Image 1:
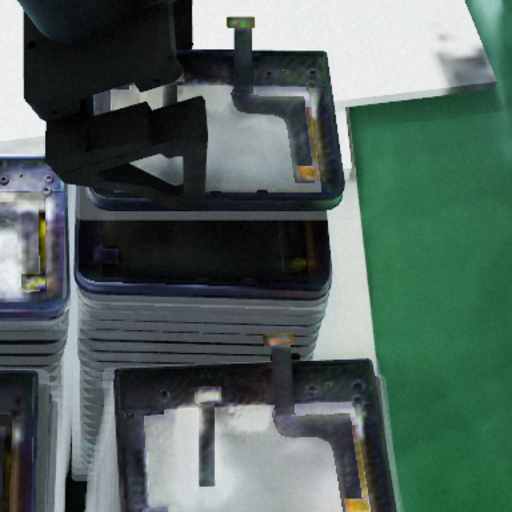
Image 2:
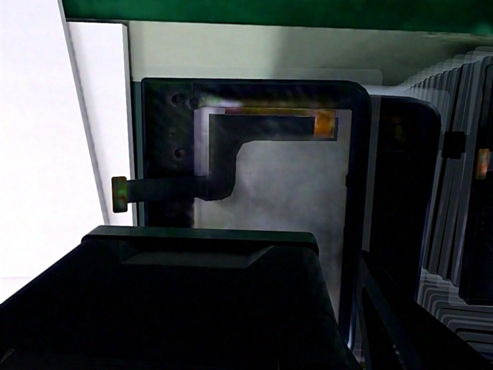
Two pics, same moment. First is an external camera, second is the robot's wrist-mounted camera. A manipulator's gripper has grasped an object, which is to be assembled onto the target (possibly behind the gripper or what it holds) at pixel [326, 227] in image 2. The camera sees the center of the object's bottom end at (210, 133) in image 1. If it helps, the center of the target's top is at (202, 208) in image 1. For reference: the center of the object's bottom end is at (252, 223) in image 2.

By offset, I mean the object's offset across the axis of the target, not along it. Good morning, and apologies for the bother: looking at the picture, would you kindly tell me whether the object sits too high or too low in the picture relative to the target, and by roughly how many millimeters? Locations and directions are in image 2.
Too high, by 5.1 mm

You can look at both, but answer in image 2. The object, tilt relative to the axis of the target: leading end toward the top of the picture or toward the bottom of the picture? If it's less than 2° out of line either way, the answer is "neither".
neither

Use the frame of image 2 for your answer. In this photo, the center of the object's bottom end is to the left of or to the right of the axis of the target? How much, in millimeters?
Left, 33.3 mm

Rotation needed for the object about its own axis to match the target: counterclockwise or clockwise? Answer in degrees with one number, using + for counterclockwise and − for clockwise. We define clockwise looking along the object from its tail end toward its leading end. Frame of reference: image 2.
-2

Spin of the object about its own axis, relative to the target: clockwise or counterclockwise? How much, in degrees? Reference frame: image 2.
Counterclockwise, 2°
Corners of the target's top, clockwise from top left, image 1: (77, 127), (321, 138), (335, 293), (73, 284)
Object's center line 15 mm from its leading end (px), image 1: (213, 113)
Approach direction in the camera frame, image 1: [-0.11, 0.51, 0.85]
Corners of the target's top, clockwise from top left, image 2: (235, 88), (445, 99), (410, 355), (223, 336)
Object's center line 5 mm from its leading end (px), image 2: (252, 226)
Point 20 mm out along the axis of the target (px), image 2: (331, 240)
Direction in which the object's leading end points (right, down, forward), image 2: [0.07, -0.18, 0.98]
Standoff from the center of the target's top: 15.1 mm
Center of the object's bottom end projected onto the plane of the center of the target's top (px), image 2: (255, 215)
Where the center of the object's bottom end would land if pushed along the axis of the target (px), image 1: (207, 153)
